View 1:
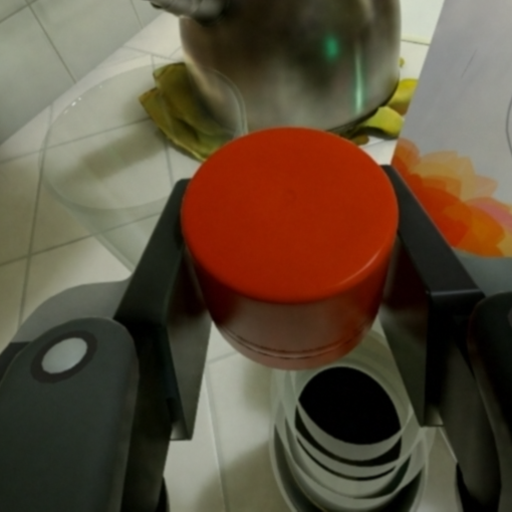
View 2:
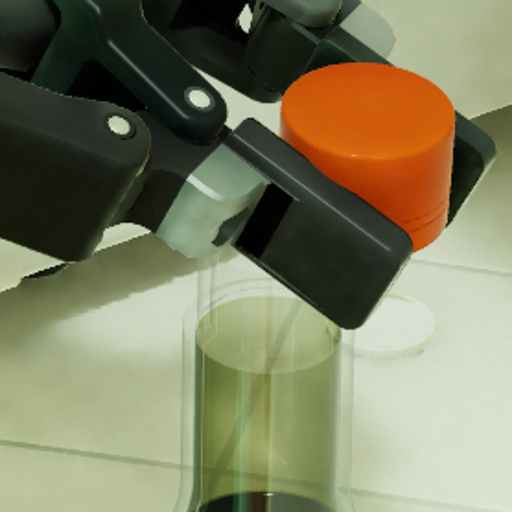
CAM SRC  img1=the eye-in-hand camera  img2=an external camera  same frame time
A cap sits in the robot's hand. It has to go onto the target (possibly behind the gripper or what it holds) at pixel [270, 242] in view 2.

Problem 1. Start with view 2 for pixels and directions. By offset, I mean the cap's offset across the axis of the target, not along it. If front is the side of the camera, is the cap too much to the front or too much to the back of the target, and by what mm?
Too much to the back, 2 mm.
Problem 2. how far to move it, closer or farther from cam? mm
closer, 2 mm
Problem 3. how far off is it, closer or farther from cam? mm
farther, 2 mm
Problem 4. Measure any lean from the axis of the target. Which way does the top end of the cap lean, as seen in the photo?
Right
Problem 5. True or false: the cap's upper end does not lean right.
false
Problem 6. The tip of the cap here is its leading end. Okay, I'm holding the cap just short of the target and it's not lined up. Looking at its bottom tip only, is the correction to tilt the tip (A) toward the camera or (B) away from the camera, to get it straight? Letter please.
A
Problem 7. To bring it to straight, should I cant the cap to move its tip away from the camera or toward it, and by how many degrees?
Tip toward the camera, 4°
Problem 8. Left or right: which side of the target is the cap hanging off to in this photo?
right
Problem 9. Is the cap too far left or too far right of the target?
right
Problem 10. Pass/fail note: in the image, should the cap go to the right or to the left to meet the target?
To the left
